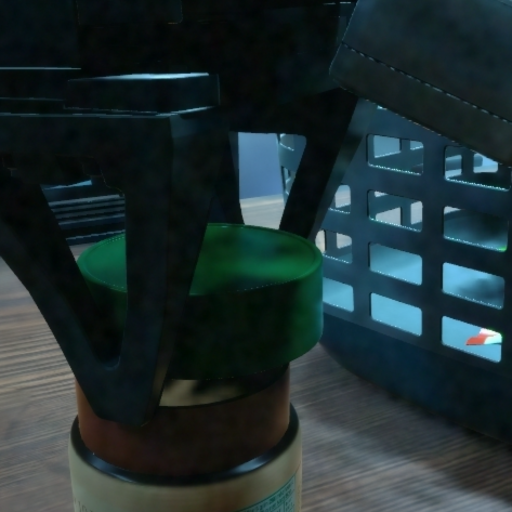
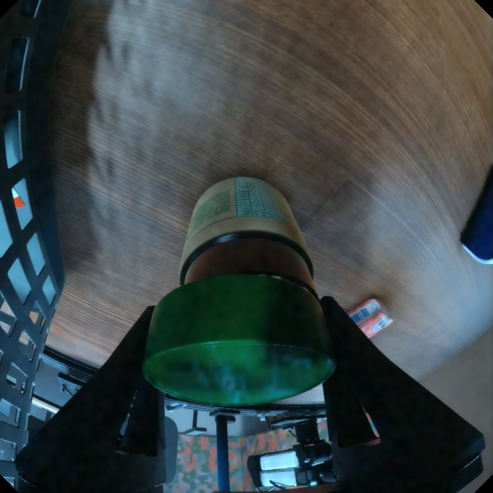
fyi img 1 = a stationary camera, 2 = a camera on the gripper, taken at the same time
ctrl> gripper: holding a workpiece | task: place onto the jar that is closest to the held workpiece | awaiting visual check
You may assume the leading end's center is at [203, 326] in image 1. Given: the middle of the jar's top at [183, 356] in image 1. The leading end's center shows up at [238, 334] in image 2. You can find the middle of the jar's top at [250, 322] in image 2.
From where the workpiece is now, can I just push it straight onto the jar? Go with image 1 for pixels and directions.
Not yet. Shift the workpiece 5.8 mm to the left and 2.7 mm toward the viewer. Then guide it straight on.
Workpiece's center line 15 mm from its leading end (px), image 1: [201, 275]
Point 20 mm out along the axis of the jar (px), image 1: [180, 288]
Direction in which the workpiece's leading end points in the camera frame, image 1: [0.01, 0.93, 0.36]
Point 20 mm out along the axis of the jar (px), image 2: [255, 366]
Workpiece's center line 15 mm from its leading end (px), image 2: [239, 369]
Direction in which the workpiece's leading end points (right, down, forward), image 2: [-0.06, -0.61, 0.79]
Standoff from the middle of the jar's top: 7.4 mm
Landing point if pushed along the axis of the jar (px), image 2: [237, 318]
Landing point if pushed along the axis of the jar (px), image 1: [204, 351]
